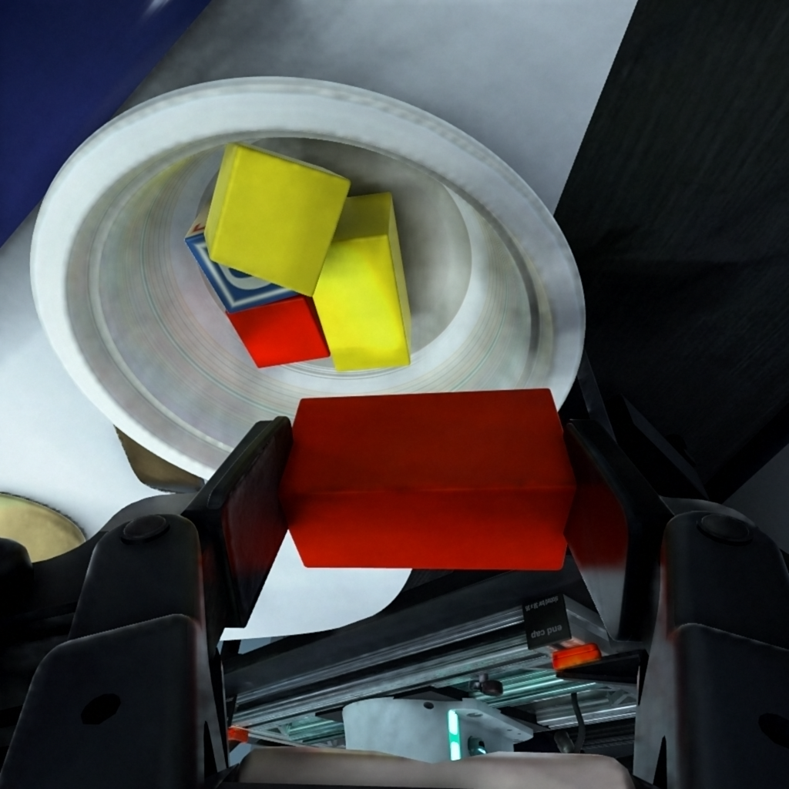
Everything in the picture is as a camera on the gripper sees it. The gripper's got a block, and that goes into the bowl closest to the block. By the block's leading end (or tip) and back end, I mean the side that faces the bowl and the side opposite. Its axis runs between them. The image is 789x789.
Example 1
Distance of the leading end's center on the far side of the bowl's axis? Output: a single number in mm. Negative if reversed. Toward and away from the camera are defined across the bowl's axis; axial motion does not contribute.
-13.1
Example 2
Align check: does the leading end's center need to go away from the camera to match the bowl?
Yes
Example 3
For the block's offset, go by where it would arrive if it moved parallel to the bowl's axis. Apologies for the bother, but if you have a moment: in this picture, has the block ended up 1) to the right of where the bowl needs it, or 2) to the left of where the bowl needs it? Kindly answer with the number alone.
1
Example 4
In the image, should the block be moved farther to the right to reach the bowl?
No
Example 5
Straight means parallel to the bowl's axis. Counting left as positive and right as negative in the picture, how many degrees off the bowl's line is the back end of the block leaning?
2°
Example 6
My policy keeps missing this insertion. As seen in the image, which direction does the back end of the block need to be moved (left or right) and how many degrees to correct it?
Right, 2 degrees
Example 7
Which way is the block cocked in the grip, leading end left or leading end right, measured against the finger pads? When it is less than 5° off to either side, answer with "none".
none
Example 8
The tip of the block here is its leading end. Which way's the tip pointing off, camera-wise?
Away from the camera.
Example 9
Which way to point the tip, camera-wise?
Toward the camera.
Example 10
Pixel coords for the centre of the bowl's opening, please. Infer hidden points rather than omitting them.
[316, 373]
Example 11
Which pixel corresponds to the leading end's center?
[425, 435]
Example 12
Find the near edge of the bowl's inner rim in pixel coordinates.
[313, 132]
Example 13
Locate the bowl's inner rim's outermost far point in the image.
[317, 496]
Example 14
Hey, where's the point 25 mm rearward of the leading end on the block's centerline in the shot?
[425, 518]
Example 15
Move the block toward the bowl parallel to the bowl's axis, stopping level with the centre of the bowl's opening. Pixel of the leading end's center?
[424, 350]
